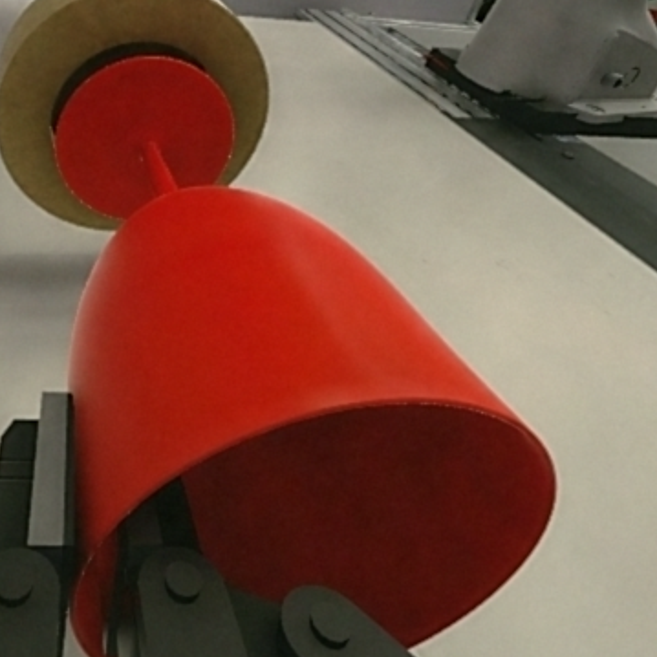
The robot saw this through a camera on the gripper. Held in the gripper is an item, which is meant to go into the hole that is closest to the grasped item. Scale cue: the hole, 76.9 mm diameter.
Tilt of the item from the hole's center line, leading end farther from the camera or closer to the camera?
farther
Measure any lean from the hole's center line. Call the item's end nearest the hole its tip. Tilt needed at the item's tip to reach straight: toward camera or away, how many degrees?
Toward, 5.4°
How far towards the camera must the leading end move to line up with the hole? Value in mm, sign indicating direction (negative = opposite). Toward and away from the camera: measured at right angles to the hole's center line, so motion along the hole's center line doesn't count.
0
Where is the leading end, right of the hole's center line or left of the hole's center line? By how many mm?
0 mm
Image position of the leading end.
[145, 142]
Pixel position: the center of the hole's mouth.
[137, 123]
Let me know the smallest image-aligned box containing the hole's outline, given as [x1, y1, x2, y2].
[50, 41, 219, 193]
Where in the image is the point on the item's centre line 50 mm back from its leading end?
[170, 205]
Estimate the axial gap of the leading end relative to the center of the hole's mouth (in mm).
16 mm
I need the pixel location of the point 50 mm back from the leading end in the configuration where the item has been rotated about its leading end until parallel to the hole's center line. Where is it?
[174, 215]
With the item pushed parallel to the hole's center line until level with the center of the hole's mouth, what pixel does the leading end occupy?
[137, 124]
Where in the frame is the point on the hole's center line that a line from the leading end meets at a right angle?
[144, 142]
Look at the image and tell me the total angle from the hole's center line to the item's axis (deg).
5.4°
